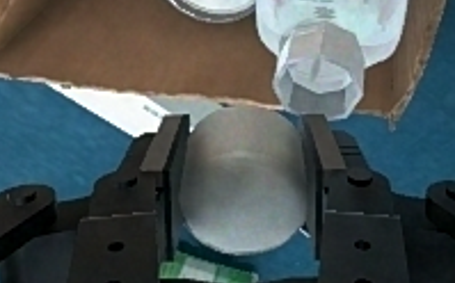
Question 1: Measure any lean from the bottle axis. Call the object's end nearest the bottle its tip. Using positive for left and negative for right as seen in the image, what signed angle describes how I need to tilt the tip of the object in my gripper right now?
-10.7°
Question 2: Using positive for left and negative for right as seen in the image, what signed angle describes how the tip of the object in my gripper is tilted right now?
10.7°
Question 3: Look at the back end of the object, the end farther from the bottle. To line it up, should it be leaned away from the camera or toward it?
Away
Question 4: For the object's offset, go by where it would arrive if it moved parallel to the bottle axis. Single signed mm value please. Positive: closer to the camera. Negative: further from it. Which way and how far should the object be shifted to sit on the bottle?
9.0
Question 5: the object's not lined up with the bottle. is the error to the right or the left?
to the left
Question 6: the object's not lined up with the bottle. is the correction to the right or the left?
to the right
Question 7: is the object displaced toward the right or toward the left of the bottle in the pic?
toward the left
